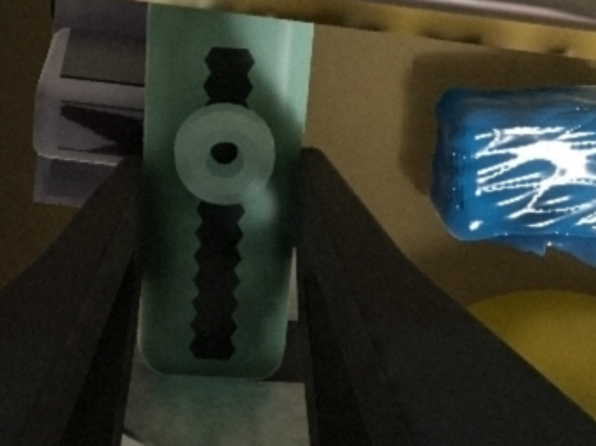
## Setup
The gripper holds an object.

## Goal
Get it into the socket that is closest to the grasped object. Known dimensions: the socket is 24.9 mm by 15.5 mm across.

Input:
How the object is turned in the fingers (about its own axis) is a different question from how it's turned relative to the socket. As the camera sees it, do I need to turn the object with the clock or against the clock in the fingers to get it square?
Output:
with

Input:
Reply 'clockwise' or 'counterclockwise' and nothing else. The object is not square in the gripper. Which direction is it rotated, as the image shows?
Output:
counterclockwise

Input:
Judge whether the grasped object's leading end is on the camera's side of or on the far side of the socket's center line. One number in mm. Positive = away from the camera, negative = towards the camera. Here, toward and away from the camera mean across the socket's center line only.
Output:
-5

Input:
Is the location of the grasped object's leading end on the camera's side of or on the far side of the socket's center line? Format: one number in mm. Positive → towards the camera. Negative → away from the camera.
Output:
5

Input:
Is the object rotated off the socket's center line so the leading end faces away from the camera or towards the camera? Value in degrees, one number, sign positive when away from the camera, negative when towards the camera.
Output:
-4

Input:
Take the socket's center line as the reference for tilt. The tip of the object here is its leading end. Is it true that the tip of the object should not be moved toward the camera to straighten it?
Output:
Yes

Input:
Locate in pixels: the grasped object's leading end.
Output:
(209, 359)

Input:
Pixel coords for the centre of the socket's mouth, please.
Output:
(275, 349)

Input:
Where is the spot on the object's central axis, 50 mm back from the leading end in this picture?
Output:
(226, 74)

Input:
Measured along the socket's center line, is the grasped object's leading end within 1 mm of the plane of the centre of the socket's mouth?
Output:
yes

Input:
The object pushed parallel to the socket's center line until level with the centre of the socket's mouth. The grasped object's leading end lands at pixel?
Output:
(209, 362)

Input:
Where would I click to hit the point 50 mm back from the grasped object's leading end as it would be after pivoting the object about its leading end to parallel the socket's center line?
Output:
(224, 80)

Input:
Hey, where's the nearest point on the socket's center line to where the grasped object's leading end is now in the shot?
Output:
(275, 346)
